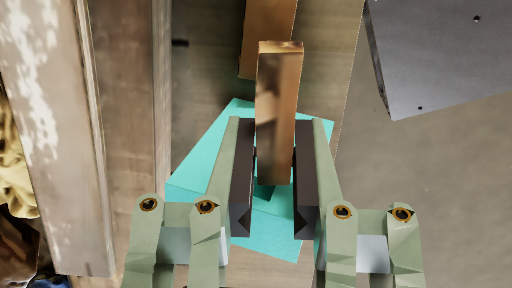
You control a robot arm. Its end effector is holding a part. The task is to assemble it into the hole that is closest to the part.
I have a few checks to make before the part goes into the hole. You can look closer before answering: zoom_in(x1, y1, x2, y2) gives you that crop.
zoom_in(170, 50, 380, 260)
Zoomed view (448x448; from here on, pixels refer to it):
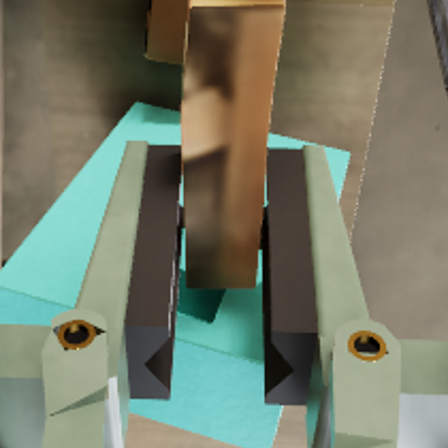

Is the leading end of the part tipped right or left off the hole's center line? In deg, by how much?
5° right

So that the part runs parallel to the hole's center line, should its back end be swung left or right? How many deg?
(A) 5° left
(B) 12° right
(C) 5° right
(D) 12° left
C

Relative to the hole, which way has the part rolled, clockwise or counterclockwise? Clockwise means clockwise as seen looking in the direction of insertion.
Counterclockwise

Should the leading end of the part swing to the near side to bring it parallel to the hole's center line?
Yes

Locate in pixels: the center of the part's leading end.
(220, 274)

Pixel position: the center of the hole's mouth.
(176, 290)

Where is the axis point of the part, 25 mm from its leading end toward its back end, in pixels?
(223, 193)

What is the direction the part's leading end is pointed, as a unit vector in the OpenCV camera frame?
[0.00, 0.75, 0.67]

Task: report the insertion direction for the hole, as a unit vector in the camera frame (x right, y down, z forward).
[-0.10, 0.82, 0.56]

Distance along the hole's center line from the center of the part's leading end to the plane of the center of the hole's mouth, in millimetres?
6 mm

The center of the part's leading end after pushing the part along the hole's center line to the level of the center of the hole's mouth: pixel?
(217, 293)
